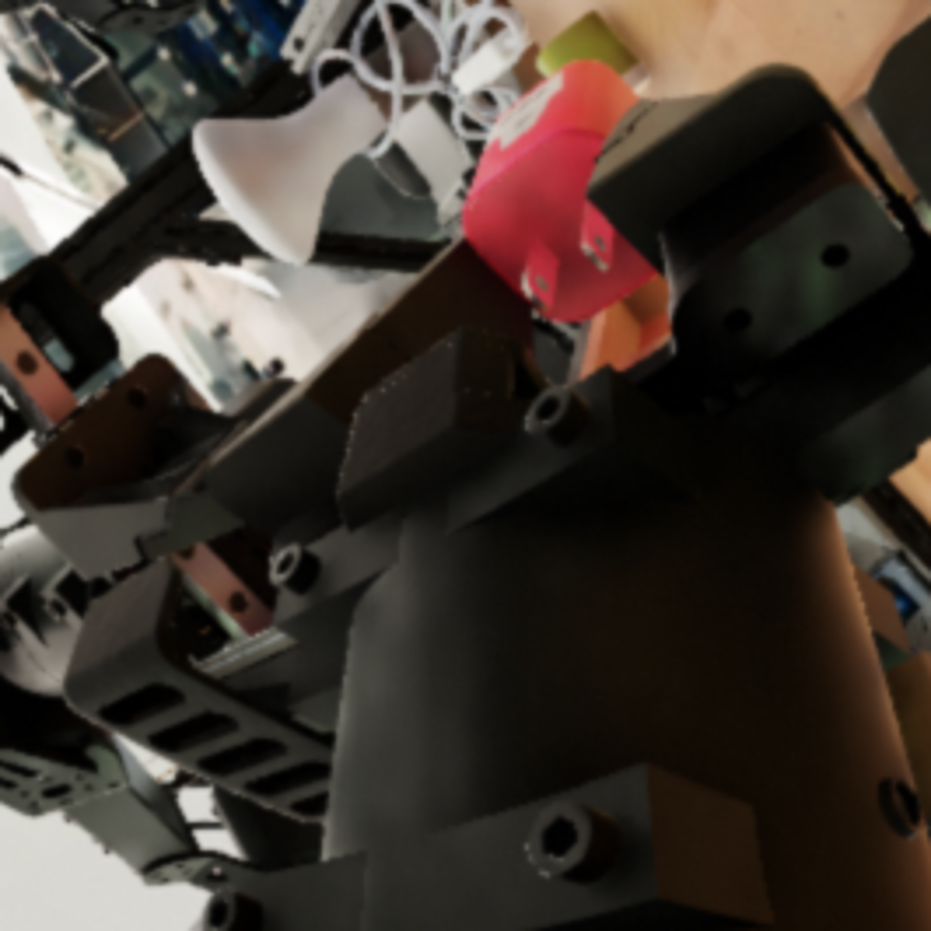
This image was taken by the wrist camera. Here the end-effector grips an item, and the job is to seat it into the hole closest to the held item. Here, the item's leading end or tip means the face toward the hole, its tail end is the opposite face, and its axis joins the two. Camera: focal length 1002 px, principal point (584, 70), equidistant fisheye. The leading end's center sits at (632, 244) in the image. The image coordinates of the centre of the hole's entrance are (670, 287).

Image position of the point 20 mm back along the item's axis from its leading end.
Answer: (566, 173)
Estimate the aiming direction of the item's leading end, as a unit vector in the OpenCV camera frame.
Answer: [0.65, 0.73, 0.22]
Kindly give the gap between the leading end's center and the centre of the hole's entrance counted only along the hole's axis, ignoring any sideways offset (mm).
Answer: 10.6
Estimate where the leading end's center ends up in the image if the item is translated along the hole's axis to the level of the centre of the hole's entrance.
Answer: (663, 283)
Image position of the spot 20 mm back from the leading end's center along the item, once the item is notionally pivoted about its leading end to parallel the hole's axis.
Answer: (571, 166)
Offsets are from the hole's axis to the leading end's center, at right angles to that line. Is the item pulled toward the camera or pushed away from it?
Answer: pushed
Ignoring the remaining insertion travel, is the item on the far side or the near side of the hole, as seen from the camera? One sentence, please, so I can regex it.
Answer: It is on the far side.
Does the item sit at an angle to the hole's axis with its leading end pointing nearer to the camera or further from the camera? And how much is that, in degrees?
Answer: 6° further
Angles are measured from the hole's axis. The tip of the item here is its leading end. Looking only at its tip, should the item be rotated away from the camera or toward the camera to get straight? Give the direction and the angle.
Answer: Toward the camera, 6°
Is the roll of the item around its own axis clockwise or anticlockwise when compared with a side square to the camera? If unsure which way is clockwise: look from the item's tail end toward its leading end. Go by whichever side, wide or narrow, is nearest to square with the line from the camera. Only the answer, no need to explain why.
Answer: clockwise
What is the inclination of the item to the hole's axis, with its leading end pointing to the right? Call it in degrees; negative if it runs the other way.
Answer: 4
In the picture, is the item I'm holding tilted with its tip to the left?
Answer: No
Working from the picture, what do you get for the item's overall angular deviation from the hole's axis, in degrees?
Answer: 7
